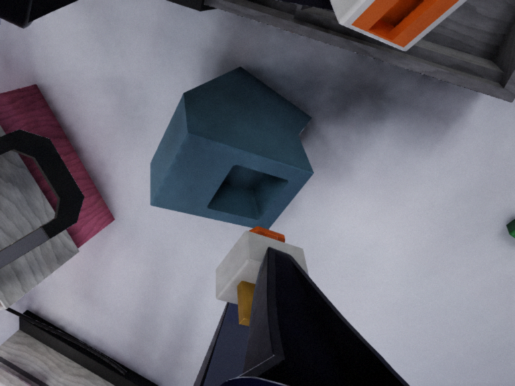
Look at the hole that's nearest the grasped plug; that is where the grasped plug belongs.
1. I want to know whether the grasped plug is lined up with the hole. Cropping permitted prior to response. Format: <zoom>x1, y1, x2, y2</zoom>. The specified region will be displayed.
<zoom>180, 120, 340, 280</zoom>
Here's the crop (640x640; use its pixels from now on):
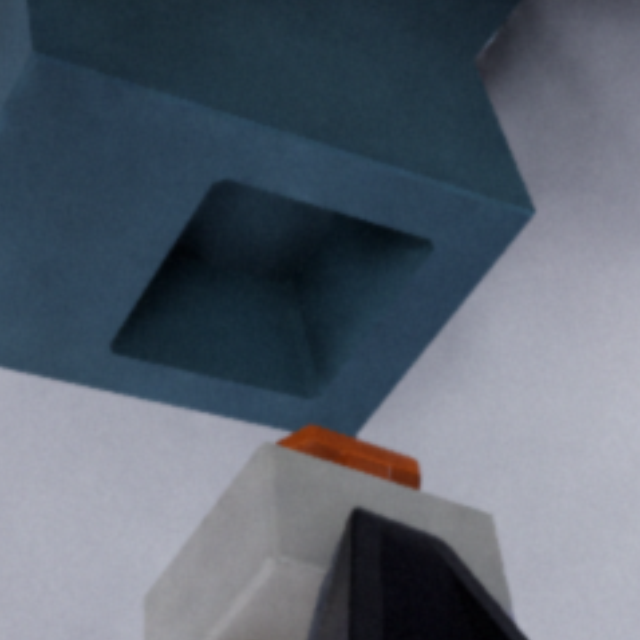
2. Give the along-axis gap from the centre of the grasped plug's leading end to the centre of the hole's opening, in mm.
22.9 mm
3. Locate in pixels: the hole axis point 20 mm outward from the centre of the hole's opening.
(304, 440)
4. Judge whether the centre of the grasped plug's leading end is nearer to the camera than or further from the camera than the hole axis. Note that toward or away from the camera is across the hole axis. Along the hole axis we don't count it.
Further
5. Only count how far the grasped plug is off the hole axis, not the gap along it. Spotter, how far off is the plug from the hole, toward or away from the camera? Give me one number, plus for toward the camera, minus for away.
-6.7 mm
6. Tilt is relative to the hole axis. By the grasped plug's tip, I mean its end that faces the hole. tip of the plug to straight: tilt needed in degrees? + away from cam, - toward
-5°
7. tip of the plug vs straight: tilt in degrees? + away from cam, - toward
+5°
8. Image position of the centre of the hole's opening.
(270, 297)
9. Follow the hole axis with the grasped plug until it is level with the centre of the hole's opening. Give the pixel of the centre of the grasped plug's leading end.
(273, 339)
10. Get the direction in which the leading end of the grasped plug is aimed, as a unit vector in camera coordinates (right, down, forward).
[-0.08, -0.67, 0.74]
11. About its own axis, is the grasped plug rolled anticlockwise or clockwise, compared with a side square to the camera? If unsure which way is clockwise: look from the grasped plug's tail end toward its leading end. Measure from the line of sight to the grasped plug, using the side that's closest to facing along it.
Clockwise
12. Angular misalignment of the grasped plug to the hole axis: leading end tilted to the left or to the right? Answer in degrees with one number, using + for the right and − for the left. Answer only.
5
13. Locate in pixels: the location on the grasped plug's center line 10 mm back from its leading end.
(319, 582)
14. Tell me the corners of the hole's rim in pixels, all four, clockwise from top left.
(217, 176), (439, 242), (316, 401), (105, 352)
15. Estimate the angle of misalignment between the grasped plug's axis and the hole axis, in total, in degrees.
7°
